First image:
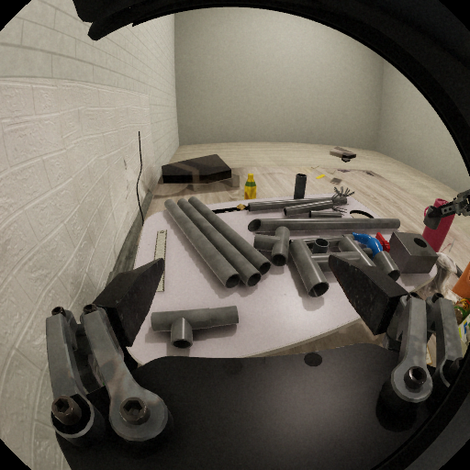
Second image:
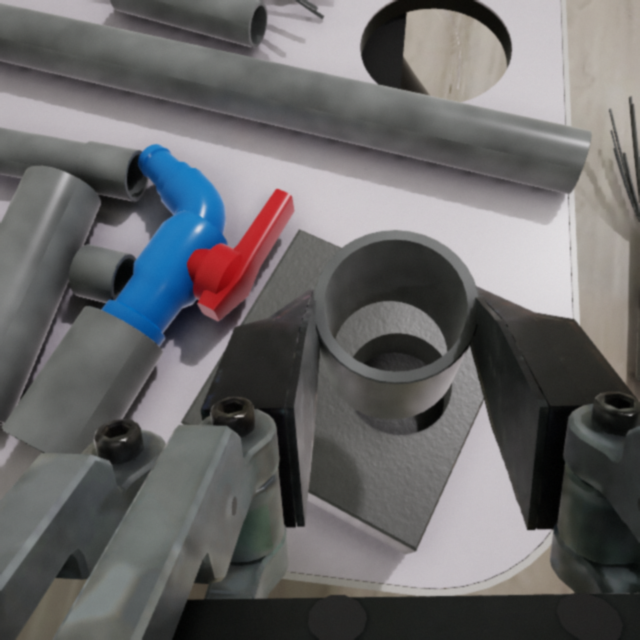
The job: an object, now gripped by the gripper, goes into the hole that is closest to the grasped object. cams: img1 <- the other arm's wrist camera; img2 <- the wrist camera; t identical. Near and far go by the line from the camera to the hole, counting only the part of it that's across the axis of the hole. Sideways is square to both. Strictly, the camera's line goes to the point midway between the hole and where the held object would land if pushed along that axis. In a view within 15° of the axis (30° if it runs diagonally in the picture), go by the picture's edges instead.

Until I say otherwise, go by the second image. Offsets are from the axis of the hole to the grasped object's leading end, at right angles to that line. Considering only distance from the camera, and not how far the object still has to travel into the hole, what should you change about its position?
Move it farther from the camera
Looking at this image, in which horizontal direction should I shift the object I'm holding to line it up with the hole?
To the right.
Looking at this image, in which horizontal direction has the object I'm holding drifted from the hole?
To the left.
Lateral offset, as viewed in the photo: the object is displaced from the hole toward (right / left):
Left
